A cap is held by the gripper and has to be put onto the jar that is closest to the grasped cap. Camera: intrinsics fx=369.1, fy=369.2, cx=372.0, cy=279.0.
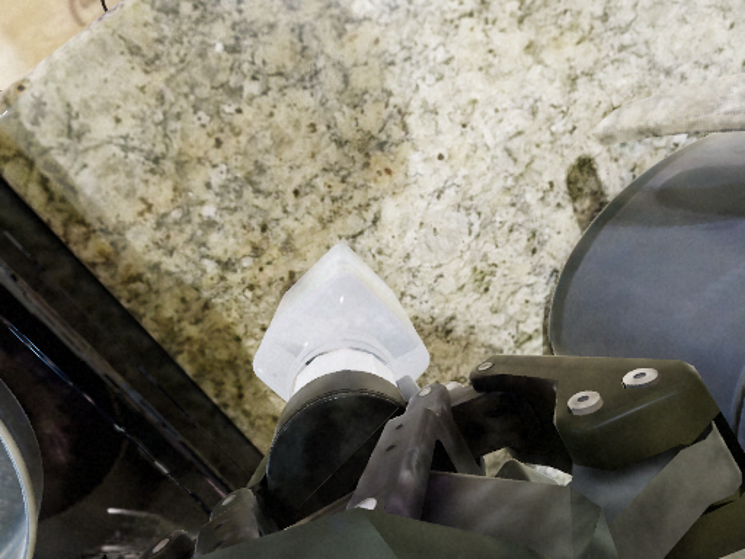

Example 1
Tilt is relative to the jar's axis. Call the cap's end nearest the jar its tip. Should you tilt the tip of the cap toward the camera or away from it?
toward
